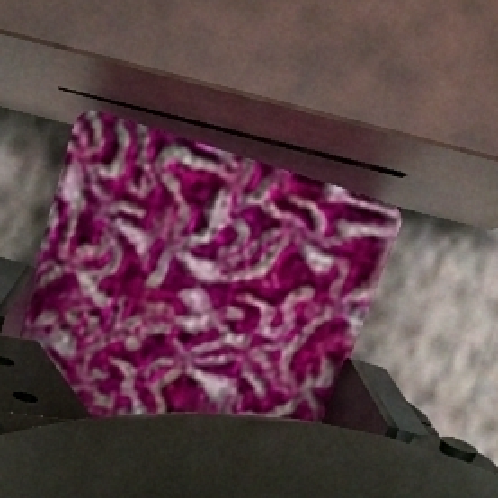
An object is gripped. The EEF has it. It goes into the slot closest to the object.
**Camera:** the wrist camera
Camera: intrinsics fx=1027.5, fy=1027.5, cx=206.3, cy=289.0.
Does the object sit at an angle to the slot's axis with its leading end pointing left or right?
right
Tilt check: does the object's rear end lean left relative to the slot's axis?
yes
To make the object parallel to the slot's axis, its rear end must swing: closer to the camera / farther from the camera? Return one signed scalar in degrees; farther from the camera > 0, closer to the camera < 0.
-17
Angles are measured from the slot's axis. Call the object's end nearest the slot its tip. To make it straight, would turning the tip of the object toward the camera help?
No
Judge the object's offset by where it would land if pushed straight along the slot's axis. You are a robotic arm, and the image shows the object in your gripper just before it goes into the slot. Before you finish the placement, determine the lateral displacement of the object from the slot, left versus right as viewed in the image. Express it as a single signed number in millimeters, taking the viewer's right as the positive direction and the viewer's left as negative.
+2.8 mm
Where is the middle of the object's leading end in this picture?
(245, 157)
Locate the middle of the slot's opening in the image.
(233, 131)
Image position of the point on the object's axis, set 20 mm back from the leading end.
(208, 269)
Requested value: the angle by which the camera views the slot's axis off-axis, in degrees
77
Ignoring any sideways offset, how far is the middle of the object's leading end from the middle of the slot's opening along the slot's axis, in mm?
3.7 mm
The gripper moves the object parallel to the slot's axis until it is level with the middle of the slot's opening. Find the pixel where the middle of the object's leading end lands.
(250, 135)
